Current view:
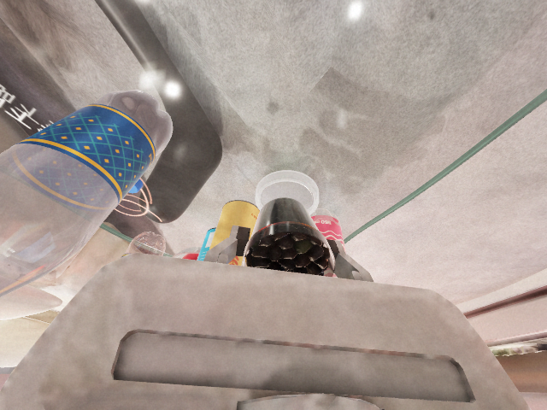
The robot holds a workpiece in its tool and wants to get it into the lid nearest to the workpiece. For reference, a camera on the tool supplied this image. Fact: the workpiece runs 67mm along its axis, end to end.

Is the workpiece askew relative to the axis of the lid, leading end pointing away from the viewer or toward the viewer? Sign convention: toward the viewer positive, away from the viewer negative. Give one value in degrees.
-20
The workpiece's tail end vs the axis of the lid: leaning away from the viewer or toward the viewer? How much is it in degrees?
Toward, 20 deg
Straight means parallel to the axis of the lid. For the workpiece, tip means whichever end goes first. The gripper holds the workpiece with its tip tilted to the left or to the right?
The tip is tilted to the left.
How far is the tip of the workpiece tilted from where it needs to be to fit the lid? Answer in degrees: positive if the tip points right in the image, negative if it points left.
-4°
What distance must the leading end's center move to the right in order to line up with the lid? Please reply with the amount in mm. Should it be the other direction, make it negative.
2.7
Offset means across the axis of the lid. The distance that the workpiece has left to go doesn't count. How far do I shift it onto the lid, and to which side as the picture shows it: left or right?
2.7 mm to the right
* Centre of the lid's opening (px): [286, 202]
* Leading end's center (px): [283, 219]
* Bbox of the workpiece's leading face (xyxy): [258, 197, 308, 239]
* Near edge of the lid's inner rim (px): [287, 181]
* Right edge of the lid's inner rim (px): [314, 203]
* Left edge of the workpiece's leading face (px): [258, 219]
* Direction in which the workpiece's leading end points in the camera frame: [-0.01, -0.46, 0.89]
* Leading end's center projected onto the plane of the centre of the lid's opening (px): [284, 202]
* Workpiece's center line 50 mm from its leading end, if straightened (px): [281, 266]
